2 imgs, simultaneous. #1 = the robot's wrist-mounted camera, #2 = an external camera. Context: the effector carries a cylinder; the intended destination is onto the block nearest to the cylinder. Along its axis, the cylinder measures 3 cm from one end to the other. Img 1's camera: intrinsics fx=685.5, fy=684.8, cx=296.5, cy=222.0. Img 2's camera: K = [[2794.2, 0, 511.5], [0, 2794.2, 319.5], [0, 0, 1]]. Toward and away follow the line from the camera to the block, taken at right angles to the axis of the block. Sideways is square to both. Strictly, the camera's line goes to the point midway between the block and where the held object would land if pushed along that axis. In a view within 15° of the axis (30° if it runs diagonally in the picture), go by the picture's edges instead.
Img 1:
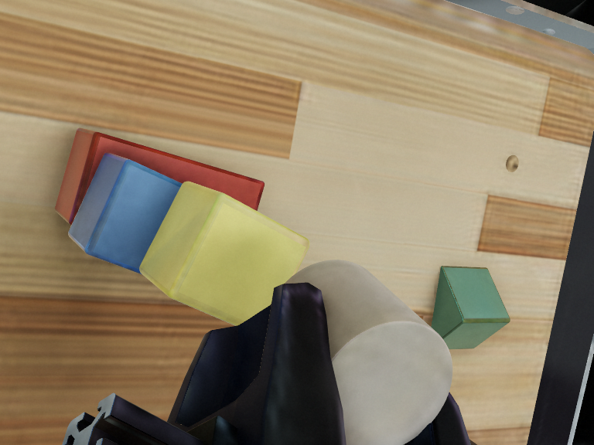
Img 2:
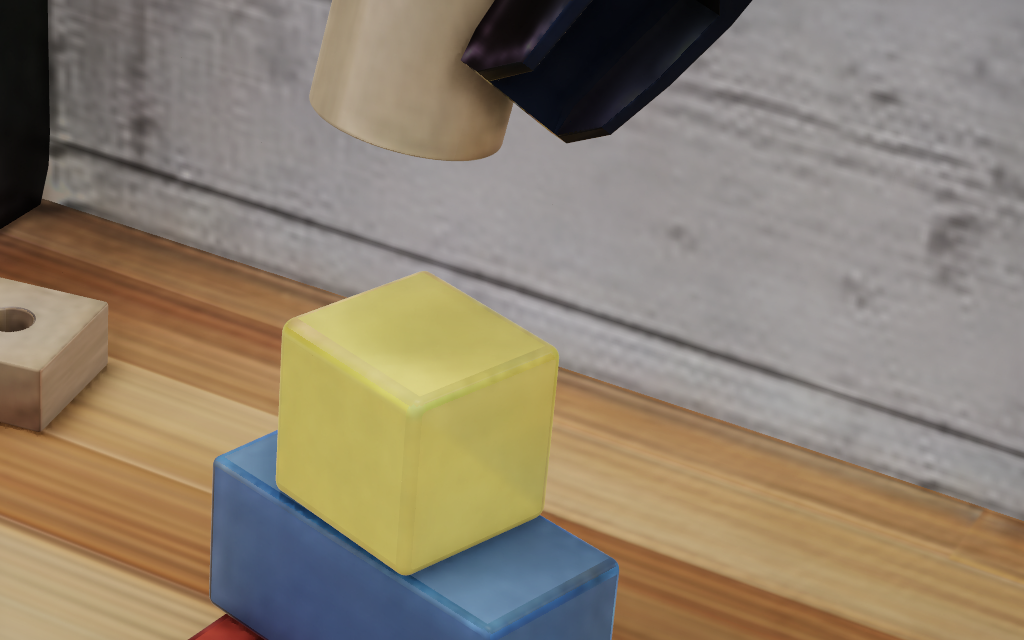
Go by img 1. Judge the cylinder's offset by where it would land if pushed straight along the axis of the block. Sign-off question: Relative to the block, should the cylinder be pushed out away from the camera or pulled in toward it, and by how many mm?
In toward the camera, 7.8 mm

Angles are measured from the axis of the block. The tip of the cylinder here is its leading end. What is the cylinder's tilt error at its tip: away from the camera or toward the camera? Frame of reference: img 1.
The tip is off by 1.8° away from the camera.

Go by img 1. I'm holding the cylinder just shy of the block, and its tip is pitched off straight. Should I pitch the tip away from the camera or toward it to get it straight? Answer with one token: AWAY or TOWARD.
TOWARD

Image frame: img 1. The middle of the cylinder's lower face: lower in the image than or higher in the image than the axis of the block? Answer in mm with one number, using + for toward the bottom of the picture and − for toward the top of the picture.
0.8

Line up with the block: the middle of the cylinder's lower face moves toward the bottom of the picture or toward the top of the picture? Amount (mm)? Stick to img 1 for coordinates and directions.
0.8 mm up

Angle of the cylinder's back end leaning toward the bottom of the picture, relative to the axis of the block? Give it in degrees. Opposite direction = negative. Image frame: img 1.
11.7
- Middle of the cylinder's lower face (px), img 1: (325, 317)
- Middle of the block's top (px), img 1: (244, 268)
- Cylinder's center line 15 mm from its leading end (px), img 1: (353, 351)
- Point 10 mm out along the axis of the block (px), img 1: (261, 277)
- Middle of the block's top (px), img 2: (421, 332)
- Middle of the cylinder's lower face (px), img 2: (405, 121)
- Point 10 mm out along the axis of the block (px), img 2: (425, 271)
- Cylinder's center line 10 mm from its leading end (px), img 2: (422, 56)
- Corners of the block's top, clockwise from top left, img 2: (279, 318), (426, 264), (563, 346), (415, 406)
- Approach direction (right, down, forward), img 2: [-0.08, 0.87, 0.49]
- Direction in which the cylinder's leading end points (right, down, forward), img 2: [-0.25, 0.89, 0.38]
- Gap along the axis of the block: 30.3 mm
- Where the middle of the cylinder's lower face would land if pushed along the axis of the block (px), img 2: (393, 308)
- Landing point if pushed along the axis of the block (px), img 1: (266, 284)

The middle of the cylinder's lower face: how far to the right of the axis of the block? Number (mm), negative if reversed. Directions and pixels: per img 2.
-4.4
